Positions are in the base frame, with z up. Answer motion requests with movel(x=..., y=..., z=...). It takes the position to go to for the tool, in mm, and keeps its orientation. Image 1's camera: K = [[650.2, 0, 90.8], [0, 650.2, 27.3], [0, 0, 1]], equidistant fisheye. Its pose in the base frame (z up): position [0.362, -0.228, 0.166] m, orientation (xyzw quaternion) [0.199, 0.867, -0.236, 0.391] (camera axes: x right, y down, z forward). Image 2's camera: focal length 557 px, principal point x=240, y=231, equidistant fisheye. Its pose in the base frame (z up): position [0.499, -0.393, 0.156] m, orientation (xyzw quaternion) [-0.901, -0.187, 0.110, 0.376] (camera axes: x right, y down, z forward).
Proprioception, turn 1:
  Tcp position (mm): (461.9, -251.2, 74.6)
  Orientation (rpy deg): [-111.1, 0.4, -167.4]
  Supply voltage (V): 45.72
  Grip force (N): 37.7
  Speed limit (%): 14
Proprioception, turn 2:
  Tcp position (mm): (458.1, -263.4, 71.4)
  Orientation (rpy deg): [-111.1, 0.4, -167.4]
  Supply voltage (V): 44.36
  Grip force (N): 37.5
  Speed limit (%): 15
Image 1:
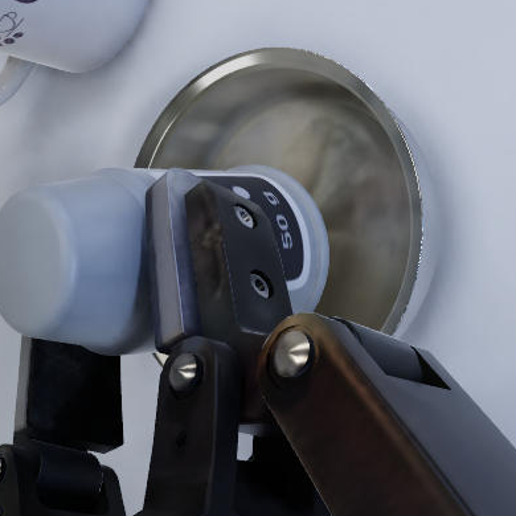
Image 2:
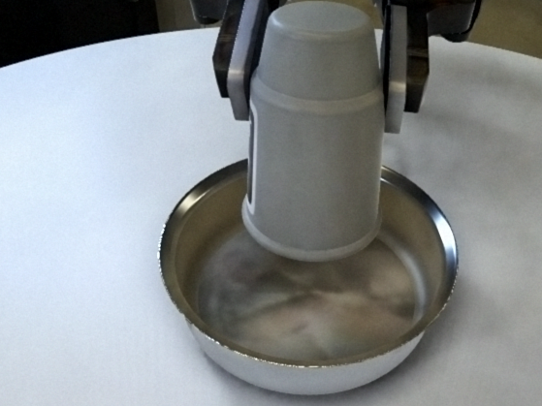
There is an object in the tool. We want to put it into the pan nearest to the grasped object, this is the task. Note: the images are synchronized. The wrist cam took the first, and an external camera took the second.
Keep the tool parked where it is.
movel(x=458.1, y=-263.4, z=71.4)
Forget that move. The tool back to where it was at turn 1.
movel(x=461.9, y=-251.2, z=74.6)
